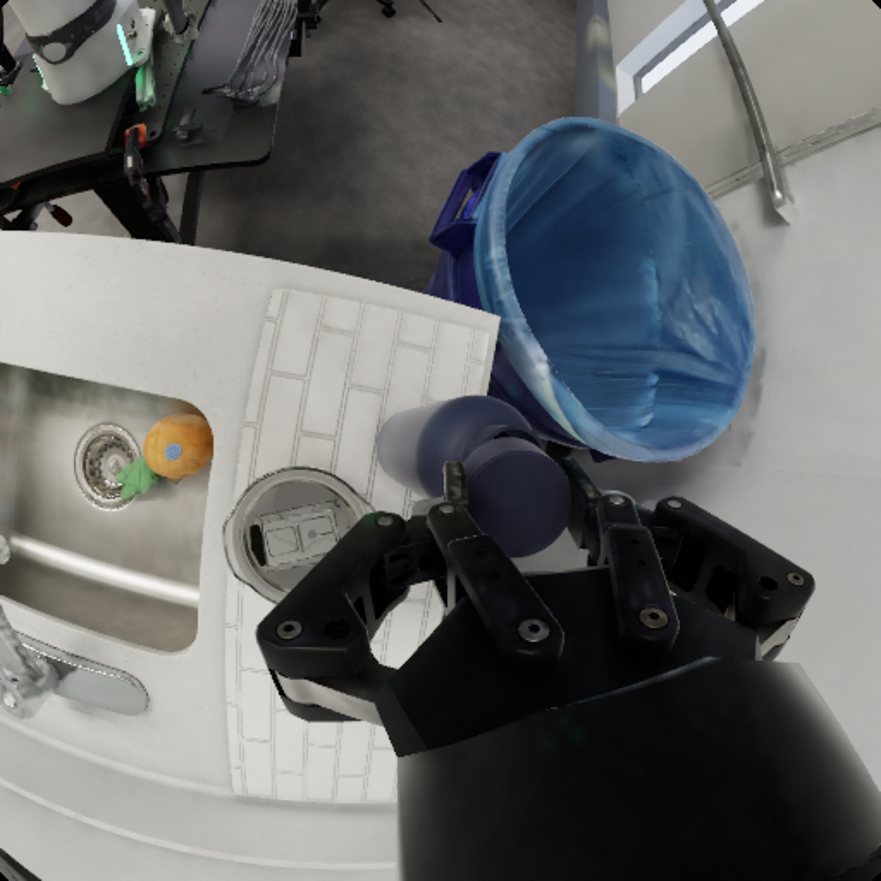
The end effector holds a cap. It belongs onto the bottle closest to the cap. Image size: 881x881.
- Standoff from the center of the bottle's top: 17 mm
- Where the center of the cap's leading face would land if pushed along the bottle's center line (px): [490, 481]
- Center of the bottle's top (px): [513, 463]
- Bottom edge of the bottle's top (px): [505, 501]

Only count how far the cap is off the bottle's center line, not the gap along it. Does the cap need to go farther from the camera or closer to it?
Farther from the camera, by 10 mm.

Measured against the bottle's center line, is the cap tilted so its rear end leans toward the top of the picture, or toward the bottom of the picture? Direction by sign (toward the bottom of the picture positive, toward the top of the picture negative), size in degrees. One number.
13.0

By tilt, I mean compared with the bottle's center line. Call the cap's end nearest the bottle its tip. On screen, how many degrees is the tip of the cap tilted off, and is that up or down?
13.0°, up
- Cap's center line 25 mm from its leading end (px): [517, 505]
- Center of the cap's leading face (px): [506, 485]

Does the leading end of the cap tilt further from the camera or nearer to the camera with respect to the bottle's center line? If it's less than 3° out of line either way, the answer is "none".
Further
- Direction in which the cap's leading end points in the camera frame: [-0.02, -0.19, 0.98]
